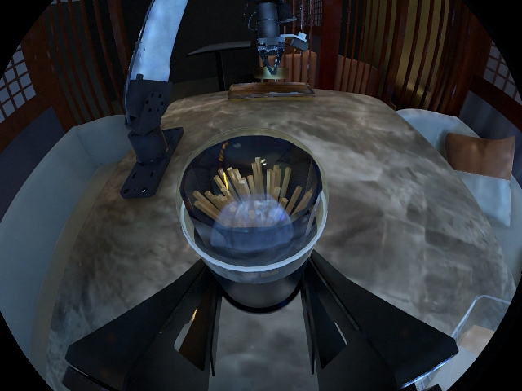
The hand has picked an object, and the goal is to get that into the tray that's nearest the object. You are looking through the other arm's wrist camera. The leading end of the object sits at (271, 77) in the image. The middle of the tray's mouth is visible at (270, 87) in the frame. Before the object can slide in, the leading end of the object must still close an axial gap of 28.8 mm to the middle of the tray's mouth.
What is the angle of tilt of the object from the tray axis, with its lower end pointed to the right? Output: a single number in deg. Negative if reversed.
-1
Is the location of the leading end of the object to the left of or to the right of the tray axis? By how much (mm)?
Hard to tell from this view: somewhere between 9.0 mm left and 4.0 mm right. I'd look again from closer, or from another side.
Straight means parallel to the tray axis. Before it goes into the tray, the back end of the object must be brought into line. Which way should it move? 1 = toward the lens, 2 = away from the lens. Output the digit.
1
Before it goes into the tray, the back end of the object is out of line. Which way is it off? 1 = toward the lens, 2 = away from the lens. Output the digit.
2
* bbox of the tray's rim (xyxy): [228, 82, 314, 95]
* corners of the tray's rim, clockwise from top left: (232, 84), (306, 82), (314, 93), (228, 95)
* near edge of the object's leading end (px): (271, 79)
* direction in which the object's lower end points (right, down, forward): [0.01, 0.78, 0.62]
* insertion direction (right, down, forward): [0.03, 0.66, 0.75]
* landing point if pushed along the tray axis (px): (271, 86)
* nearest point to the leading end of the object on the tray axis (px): (270, 78)
